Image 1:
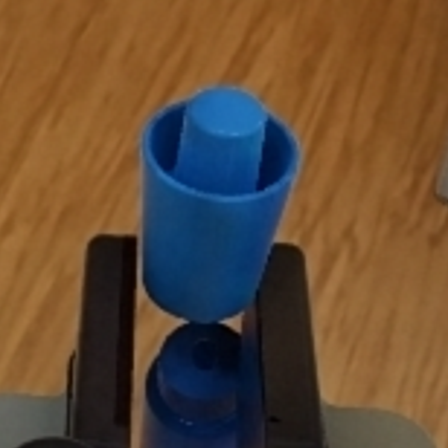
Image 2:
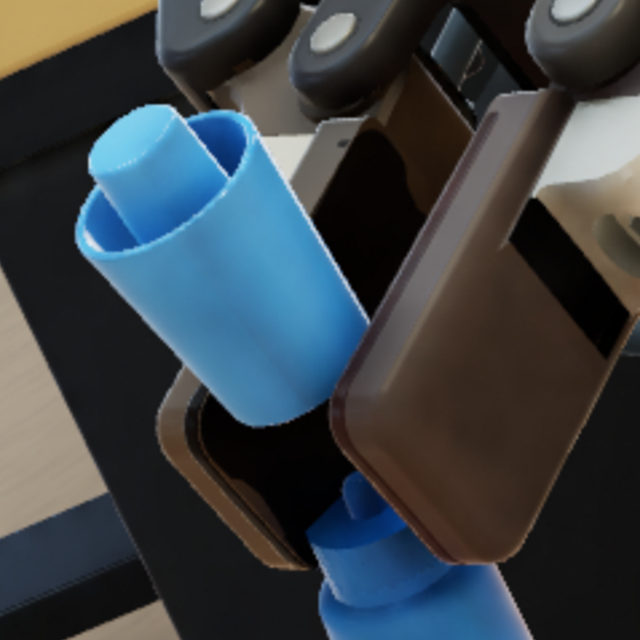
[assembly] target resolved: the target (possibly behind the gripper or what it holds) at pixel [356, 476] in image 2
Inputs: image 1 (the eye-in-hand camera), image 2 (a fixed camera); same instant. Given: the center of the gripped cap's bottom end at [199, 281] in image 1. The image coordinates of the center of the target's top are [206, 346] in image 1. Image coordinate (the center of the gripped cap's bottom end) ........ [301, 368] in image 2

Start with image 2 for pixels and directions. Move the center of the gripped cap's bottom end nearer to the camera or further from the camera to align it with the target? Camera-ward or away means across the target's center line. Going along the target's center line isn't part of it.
Further

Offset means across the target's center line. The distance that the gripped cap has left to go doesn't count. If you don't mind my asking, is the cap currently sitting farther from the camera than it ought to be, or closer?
closer

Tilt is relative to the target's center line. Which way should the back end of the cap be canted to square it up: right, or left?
It should be canted right.

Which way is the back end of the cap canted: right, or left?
It's canted left.

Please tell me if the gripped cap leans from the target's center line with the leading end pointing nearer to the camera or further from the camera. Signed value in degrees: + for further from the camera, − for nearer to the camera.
5
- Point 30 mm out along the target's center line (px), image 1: [218, 215]
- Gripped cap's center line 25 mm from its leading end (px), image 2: [145, 157]
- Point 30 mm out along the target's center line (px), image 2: [227, 189]
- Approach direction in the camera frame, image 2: [0.39, 0.81, 0.45]
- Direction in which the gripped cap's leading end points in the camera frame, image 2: [0.54, 0.68, 0.50]
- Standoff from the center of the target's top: 13.0 mm
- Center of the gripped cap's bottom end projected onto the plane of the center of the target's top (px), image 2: [356, 490]
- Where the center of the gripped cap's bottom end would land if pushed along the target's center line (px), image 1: [195, 333]

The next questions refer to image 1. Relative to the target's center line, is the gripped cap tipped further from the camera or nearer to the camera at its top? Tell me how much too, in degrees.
Further, 11°

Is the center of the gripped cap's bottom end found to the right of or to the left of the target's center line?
Left

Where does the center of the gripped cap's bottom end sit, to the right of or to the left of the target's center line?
Left
